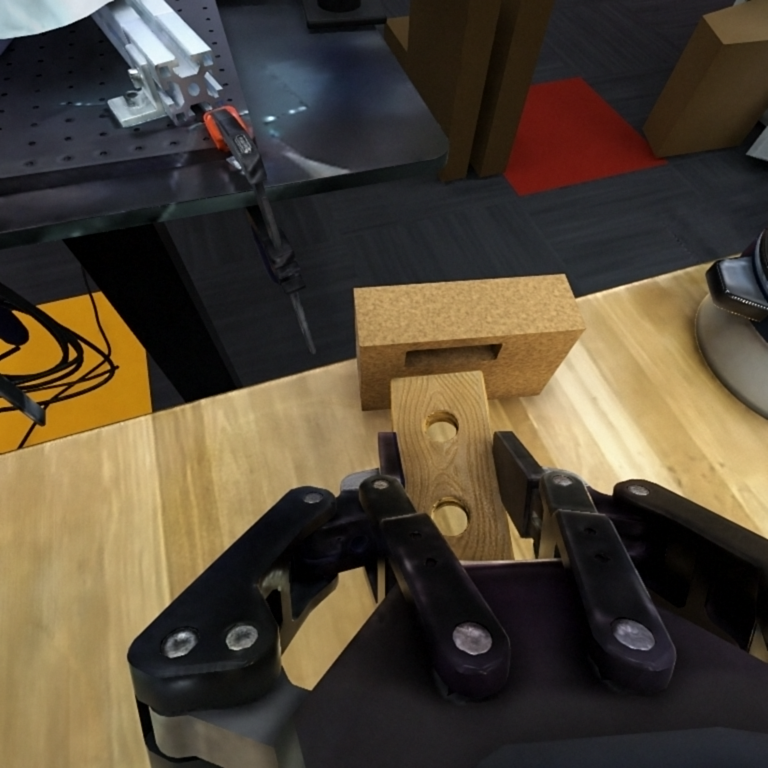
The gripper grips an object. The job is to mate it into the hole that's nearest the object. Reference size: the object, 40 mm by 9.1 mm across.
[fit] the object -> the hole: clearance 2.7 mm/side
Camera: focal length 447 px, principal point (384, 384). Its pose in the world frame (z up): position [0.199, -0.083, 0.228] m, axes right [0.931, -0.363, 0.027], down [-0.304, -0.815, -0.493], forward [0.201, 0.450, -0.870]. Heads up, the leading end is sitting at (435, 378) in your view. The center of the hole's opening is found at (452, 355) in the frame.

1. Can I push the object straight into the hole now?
No. Tilt the object's rear end 4 degrees right and 6 degrees farther from the camera, pivoting on its leading end. Roll it 9 degrees clockwise, as seen from its rear end. Shift the object 10 mm right and 8 mm farther from the camera. Then push it straight in.
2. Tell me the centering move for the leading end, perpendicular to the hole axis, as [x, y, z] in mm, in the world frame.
[10.9, -2.9, -5.4]
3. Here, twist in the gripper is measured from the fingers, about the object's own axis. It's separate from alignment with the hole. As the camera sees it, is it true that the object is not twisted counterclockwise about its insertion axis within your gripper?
No
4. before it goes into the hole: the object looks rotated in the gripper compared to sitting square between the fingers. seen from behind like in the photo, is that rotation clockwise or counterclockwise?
counterclockwise
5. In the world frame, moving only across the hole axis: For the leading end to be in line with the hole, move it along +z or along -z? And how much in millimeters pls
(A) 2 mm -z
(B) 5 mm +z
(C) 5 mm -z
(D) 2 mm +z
C
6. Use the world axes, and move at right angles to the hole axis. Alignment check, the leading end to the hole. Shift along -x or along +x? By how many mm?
+x, 11 mm
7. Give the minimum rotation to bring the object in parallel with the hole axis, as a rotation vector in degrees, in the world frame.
[4, -1, 6]
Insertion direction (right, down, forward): [-0.11, -0.87, 0.49]
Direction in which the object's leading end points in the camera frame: [-0.02, -0.83, 0.56]
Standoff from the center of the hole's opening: 15 mm
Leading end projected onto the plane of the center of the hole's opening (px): (430, 351)
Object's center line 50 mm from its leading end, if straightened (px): (457, 489)
